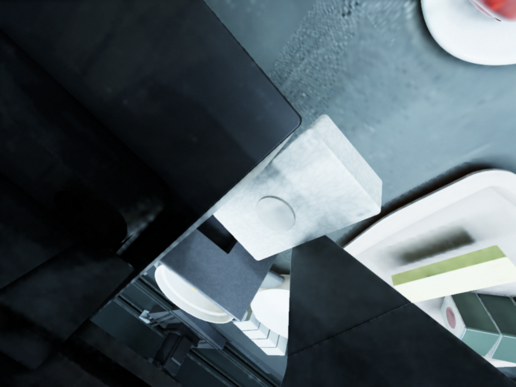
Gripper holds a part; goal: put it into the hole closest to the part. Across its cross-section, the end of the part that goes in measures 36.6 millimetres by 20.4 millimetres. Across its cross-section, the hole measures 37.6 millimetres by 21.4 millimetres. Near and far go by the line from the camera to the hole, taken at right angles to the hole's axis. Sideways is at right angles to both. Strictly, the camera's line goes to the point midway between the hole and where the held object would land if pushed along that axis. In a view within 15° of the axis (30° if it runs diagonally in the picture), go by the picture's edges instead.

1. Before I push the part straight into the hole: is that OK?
No. Swing the part's back end 2.8° toward the bottom of the picture and 14.8° toward the viewer, pivoting on its leading end. Roll it 6.5° anticlockwise, as seen from its back end. Shift the part 9.1 mm toward the top of the picture and 3.2 mm toward the viewer. Then push it straight in.
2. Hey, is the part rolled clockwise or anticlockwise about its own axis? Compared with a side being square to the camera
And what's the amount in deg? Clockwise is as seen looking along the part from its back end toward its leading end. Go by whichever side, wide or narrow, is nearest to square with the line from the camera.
14.5° anticlockwise
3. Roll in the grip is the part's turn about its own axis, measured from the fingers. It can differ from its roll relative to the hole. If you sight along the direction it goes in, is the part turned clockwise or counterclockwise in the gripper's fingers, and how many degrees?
Clockwise, 5.5 degrees
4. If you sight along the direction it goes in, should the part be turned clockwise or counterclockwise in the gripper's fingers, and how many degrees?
Counterclockwise, 5.5 degrees
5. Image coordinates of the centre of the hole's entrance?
[217, 225]
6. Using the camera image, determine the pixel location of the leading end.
[244, 226]
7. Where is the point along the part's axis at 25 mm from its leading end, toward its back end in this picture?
[270, 209]
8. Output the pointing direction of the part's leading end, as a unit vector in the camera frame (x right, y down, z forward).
[-0.58, 0.45, 0.68]
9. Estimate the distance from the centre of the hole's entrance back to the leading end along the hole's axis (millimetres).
33.4
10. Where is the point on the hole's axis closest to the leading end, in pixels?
[231, 215]
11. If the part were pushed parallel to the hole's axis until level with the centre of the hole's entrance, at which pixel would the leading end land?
[227, 234]
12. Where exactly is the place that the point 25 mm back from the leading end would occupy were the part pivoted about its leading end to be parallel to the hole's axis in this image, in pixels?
[263, 217]
